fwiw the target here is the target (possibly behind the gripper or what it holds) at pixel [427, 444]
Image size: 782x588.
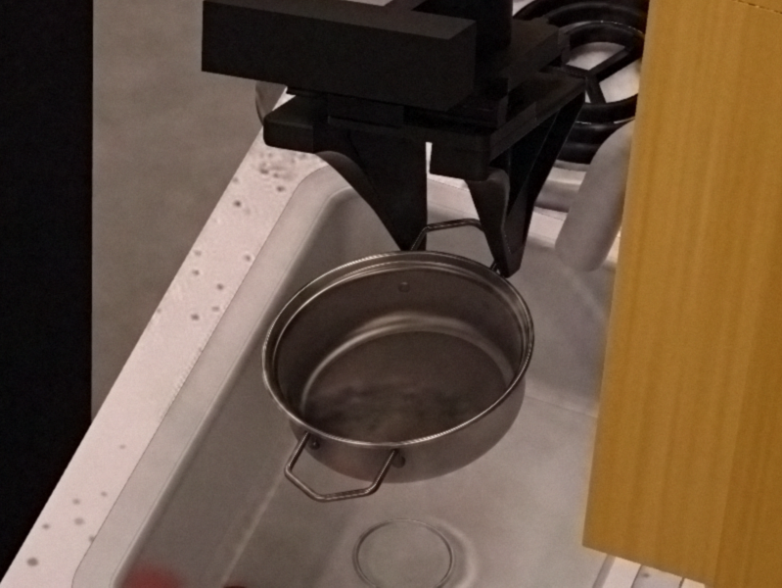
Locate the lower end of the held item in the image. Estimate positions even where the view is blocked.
(407, 403)
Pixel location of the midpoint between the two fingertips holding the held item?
(465, 266)
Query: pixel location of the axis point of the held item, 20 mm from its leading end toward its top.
(400, 365)
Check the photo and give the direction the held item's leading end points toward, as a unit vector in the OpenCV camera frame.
[0.12, 0.74, 0.66]
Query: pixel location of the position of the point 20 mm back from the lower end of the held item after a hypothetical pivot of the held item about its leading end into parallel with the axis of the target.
(410, 366)
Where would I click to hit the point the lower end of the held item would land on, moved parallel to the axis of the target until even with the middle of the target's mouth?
(405, 427)
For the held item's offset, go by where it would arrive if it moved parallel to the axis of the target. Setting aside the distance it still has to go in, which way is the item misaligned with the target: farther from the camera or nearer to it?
Farther
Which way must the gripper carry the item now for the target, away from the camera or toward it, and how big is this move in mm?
Toward the camera, 7.5 mm.
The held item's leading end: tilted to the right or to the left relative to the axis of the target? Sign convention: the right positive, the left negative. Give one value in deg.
+10
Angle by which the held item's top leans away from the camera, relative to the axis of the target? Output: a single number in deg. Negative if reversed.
+1
